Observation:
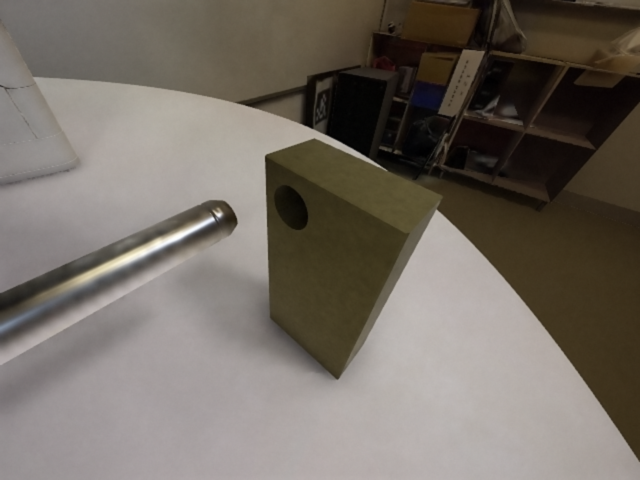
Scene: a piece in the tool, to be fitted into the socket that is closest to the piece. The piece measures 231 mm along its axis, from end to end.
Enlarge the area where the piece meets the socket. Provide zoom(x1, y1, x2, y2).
zoom(0, 10, 350, 360)
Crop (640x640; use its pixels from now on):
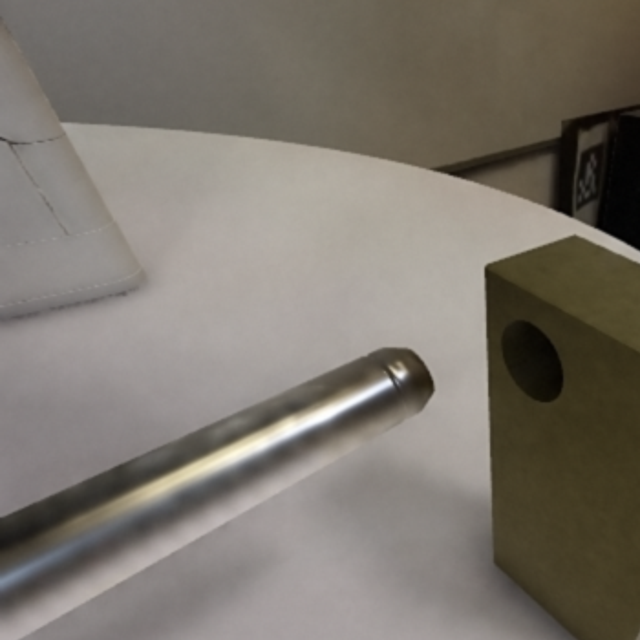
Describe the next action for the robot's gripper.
Shift the piece 6.8 mm down in the image. Then guide it straight in.
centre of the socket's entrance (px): (531, 362)
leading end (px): (423, 370)
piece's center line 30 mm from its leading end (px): (196, 472)
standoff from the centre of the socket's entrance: 17.7 mm
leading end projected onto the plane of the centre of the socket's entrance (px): (508, 330)
